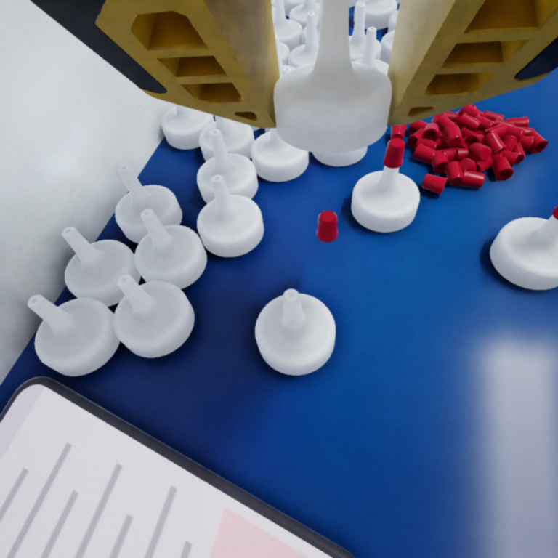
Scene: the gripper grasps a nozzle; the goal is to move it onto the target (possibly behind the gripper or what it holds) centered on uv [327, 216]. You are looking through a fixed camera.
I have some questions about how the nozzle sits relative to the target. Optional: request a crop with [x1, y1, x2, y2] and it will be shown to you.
[150, 0, 450, 300]
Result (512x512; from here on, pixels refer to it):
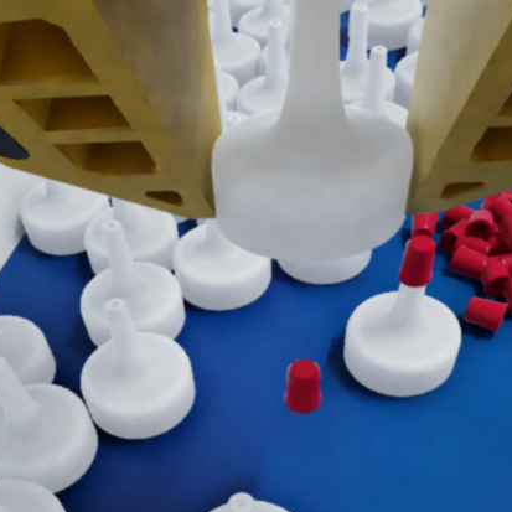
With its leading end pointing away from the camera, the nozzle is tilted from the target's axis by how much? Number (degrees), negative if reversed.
-7.7
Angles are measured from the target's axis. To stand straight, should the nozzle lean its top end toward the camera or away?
toward
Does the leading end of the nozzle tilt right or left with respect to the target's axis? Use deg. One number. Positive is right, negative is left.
-0.5
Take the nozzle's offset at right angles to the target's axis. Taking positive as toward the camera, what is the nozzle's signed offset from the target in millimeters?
-1.5 mm
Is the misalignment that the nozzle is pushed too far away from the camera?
Yes
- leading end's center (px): [308, 210]
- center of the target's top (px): [303, 368]
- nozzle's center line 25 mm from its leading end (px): [315, 39]
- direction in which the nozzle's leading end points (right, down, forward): [0.07, 0.65, 0.76]
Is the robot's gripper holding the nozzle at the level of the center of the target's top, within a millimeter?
no
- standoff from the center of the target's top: 37.9 mm
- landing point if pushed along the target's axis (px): [303, 363]
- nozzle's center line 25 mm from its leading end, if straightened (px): [313, 49]
